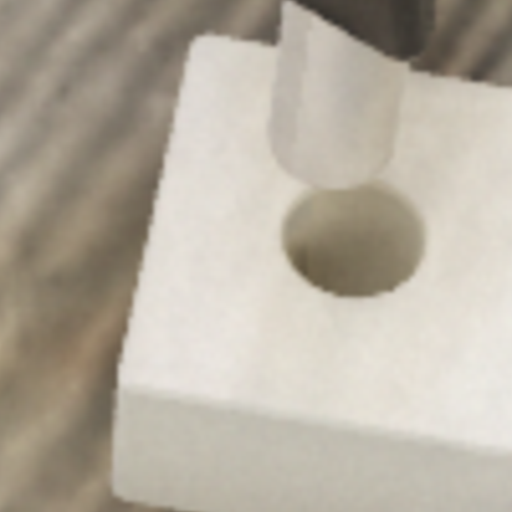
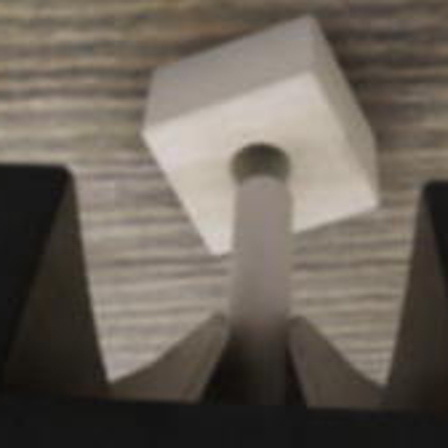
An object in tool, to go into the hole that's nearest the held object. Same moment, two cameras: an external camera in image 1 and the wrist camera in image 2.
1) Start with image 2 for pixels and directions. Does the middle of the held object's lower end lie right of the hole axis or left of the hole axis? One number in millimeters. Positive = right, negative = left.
0.6
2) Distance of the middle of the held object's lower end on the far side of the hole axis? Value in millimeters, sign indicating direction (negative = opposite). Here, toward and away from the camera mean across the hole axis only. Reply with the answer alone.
-3.0
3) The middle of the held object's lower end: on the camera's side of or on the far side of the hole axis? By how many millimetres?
3.0 mm to the camera's side
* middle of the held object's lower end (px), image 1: (331, 140)
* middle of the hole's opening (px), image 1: (354, 234)
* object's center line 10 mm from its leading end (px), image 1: (341, 56)
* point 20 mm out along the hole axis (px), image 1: (372, 65)
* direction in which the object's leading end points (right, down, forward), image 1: [-0.12, 0.55, 0.83]
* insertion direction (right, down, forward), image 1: [-0.11, 0.56, 0.82]
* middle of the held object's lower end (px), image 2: (263, 195)
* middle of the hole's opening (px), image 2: (261, 169)
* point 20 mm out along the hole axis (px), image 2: (256, 278)
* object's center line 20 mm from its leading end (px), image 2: (258, 315)
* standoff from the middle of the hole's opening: 8.0 mm
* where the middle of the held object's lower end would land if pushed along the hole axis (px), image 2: (265, 155)
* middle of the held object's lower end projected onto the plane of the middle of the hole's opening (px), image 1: (324, 207)
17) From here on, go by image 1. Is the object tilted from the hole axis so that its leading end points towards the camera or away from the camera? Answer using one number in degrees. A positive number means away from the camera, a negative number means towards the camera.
1
